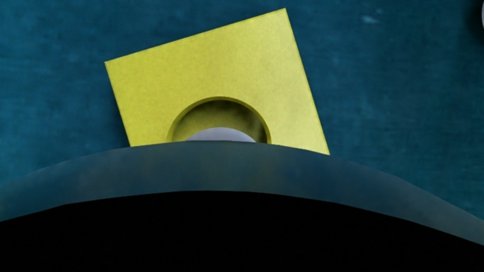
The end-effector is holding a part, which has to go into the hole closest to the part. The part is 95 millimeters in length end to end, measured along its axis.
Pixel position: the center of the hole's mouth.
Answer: (218, 147)
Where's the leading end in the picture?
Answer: (218, 174)
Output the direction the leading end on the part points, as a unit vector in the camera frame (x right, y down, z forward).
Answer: [-0.05, -0.10, 0.99]
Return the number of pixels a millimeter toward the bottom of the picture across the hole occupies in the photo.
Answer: 2.0
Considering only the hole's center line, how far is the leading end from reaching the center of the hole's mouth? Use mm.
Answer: Hard to tell when looking along the axis: roughly 0 to 18 mm. A look from the side would help.
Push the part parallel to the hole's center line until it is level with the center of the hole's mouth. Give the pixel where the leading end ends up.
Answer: (219, 173)
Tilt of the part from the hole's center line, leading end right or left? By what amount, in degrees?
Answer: Unclear from this view: probably between 21.0 degrees left and 46.0 degrees right. I'd look again from closer, or from another side.
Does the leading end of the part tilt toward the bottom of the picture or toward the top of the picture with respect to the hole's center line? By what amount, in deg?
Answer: Unclear from this view: somewhere between 53.0 degrees up and 14.0 degrees down. A closer look or another angle would help.
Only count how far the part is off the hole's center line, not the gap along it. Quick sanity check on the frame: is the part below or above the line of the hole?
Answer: Below
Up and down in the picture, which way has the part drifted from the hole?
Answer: Down
